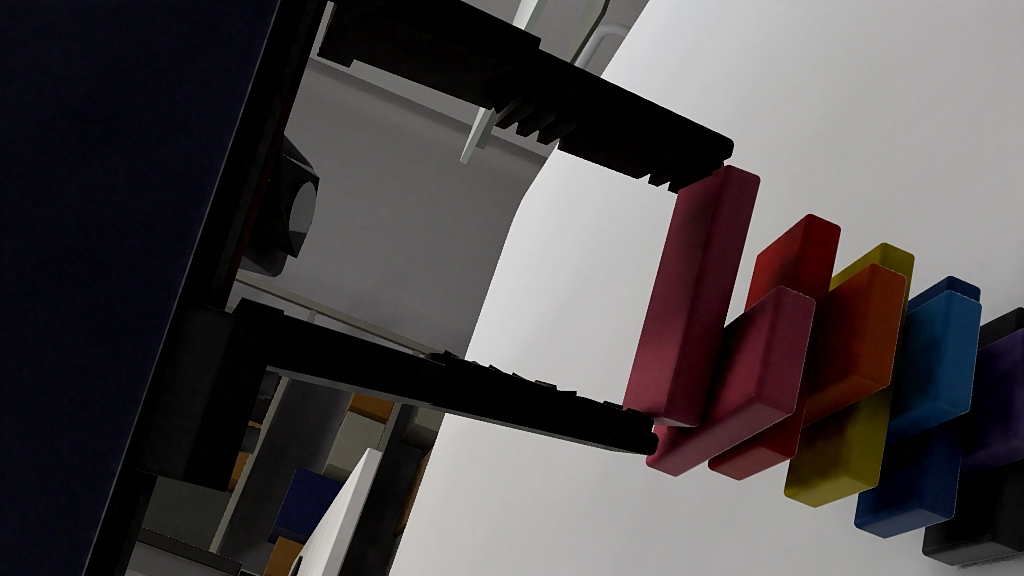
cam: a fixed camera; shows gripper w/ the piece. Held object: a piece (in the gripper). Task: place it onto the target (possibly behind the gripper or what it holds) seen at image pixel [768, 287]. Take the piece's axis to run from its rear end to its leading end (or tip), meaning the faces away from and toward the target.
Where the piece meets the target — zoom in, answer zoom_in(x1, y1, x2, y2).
zoom_in(520, 120, 880, 480)
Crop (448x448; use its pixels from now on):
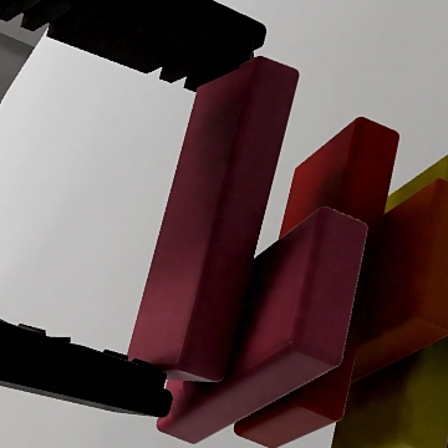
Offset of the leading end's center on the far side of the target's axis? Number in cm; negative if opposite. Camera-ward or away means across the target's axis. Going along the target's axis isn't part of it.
-0.28
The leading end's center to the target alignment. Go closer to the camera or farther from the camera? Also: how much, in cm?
farther, 0.28 cm
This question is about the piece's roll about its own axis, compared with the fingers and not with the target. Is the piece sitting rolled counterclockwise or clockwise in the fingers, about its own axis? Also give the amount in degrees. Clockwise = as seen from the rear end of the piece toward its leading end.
0°
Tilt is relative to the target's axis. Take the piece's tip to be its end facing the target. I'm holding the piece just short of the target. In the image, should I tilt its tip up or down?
Down
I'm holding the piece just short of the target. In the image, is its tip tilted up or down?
Up
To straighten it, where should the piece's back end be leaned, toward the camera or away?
It should be leaned away from the camera.
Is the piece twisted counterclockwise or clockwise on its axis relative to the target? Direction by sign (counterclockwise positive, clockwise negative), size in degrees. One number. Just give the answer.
-14
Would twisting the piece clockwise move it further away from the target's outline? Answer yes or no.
Yes
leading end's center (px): (232, 229)
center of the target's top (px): (309, 208)
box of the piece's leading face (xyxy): [165, 69, 303, 384]
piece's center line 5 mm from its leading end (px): (199, 218)
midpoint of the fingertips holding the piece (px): (187, 220)
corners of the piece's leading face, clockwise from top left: (239, 95), (303, 69), (224, 384), (165, 381)
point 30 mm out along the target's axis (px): (112, 126)
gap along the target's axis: 0.97 cm
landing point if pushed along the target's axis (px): (296, 256)
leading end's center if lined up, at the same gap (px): (246, 182)
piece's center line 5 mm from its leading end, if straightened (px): (199, 216)
